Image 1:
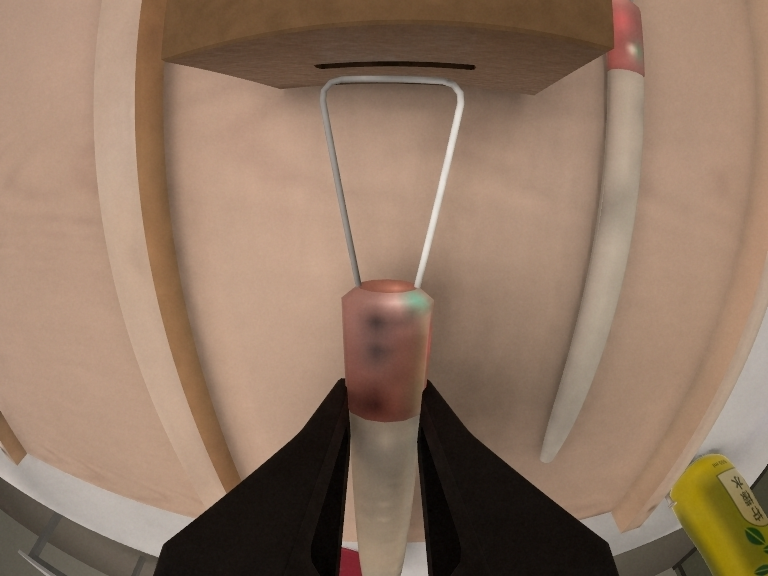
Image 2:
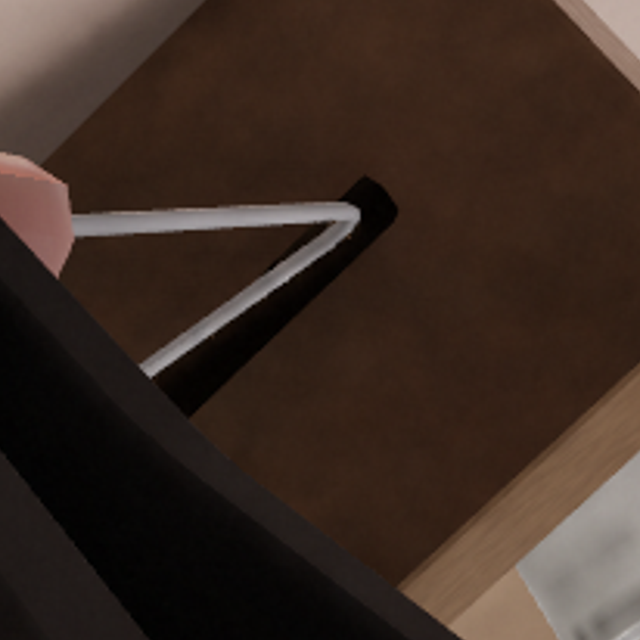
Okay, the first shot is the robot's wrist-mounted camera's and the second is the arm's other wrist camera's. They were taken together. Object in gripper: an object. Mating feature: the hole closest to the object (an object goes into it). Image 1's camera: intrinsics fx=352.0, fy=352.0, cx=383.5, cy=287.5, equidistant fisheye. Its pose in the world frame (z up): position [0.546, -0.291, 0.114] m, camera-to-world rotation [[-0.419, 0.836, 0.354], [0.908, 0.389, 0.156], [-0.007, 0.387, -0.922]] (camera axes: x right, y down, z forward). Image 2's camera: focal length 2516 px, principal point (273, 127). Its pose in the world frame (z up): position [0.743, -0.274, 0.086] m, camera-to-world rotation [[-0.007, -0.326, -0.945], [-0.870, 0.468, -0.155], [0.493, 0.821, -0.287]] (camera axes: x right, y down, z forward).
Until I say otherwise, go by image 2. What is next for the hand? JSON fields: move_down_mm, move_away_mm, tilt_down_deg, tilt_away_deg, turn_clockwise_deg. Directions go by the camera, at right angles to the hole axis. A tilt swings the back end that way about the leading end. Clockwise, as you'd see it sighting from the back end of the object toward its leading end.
{"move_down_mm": 1.0, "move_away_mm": -0.7, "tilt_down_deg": -1, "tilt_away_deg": -1, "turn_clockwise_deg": -9}
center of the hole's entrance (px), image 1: (393, 63)
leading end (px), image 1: (392, 75)
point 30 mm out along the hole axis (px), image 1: (388, 197)
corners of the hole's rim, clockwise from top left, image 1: (311, 64), (477, 65), (475, 70), (319, 69)
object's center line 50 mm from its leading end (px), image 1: (388, 288)
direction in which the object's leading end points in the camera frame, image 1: [0.01, -0.92, -0.39]
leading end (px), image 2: (228, 314)
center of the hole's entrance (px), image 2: (244, 327)
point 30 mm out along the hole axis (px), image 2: (105, 310)
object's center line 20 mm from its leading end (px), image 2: (134, 305)
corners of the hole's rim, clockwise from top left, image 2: (88, 440), (368, 170), (405, 211), (122, 482)
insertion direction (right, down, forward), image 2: [0.34, 0.12, 0.93]
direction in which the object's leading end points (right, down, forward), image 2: [0.36, 0.11, 0.93]
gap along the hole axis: 2 mm
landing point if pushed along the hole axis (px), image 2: (238, 315)
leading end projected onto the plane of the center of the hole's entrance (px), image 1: (392, 65)
